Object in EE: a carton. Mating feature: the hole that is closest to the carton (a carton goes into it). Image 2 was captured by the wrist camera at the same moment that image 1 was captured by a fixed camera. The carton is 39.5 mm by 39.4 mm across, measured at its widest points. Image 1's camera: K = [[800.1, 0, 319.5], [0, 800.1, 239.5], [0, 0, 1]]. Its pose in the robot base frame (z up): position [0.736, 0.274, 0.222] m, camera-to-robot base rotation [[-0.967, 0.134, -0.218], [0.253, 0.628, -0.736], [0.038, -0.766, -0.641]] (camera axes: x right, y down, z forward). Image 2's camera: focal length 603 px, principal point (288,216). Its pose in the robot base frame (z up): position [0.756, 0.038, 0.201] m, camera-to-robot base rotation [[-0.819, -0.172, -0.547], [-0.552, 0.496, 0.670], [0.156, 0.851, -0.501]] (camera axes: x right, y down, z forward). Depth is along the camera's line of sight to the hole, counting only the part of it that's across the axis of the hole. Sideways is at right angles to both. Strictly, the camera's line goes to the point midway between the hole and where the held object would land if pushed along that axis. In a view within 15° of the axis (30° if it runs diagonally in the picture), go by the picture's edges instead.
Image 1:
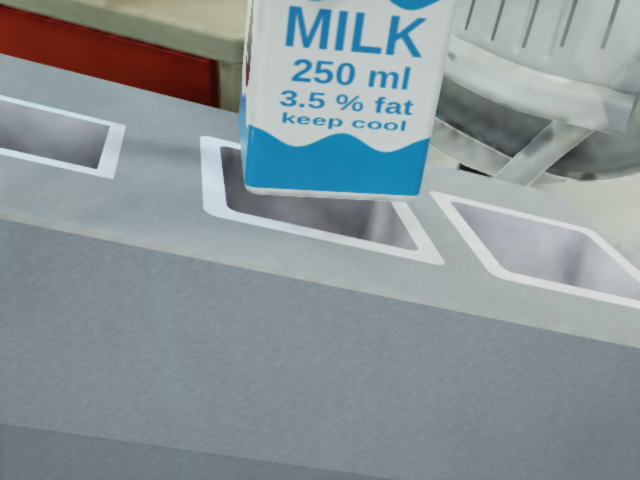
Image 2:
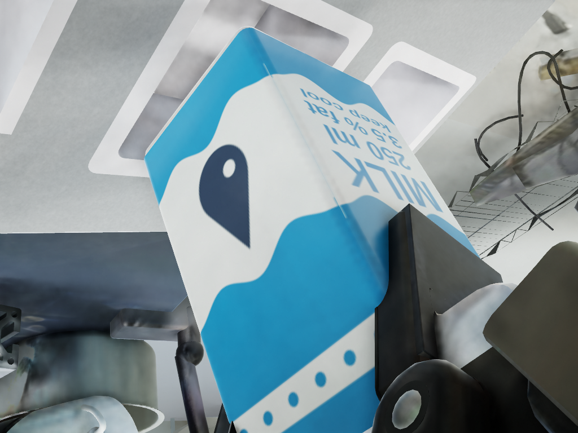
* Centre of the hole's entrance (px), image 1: (313,194)
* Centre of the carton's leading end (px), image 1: (321,166)
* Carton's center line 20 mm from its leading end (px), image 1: (332,86)
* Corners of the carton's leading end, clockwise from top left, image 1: (238,131), (384,141), (417,206), (245,197)
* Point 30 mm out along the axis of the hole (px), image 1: (350,76)
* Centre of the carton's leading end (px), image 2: (255,116)
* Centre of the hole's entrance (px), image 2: (239,95)
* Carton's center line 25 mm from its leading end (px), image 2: (295,199)
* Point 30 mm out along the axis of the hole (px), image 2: (309,187)
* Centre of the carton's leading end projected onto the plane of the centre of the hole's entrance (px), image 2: (239,94)
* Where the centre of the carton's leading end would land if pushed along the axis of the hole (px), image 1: (312,194)
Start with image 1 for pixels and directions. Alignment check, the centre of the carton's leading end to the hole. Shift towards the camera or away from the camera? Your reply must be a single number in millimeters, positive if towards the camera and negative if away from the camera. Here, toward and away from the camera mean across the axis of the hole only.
0.1
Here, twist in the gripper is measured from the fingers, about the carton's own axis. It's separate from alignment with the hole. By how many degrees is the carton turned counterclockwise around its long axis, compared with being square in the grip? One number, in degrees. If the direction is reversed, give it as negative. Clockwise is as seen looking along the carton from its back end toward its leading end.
0
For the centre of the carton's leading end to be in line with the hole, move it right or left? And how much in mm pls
0.1 mm right
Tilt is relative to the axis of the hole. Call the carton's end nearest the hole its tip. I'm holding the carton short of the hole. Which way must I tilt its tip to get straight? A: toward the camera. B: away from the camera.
A
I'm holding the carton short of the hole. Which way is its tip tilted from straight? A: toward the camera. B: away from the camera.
B
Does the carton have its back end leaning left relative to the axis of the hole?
Yes
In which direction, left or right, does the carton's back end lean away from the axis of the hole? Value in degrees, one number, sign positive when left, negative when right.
9
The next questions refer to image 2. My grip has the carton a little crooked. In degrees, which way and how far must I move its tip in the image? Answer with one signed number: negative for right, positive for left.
9°
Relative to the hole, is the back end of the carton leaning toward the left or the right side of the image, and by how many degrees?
Toward the left side, 9 degrees
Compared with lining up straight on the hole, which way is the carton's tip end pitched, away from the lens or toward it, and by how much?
Away from the lens, 7°
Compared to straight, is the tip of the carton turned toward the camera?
No
